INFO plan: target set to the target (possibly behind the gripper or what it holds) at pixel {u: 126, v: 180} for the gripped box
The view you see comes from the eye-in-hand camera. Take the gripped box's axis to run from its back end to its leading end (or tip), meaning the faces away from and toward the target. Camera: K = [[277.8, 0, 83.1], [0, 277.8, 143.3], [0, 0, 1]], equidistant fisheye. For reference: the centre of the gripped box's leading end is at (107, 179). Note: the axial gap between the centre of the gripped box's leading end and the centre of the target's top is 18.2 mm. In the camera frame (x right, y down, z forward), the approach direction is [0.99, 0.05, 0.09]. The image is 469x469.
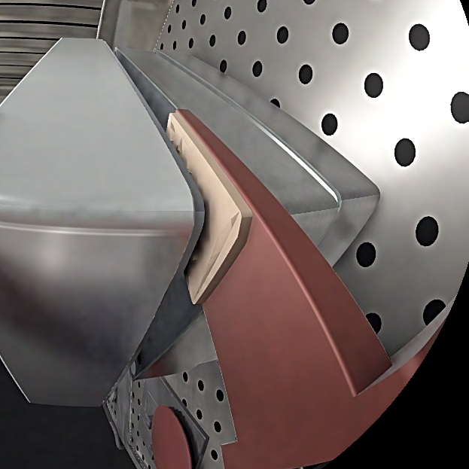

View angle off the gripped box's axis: 83.8 degrees
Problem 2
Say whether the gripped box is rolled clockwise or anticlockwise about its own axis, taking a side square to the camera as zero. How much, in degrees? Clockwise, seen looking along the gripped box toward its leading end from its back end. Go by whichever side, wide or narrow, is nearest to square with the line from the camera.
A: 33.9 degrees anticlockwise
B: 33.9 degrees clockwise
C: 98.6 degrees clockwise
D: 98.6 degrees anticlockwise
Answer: B
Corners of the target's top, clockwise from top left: (114, 46), (267, 217), (131, 382), (97, 172)
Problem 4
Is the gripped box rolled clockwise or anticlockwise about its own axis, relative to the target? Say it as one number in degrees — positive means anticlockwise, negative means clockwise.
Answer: 1.9
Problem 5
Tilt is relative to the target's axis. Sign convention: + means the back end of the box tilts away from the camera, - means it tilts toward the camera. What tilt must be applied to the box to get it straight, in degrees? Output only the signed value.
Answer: -4.6
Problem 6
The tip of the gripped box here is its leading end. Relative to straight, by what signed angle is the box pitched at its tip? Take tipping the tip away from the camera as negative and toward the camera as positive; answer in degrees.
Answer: +4.6°
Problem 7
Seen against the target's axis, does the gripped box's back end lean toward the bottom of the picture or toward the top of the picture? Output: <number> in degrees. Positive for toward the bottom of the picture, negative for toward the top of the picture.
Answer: -0.1
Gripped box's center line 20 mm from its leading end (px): (78, 178)
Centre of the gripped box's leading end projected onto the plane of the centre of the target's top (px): (133, 180)
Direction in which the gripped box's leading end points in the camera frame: [1.00, 0.05, 0.02]
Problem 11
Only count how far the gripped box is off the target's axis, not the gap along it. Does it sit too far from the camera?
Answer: No.
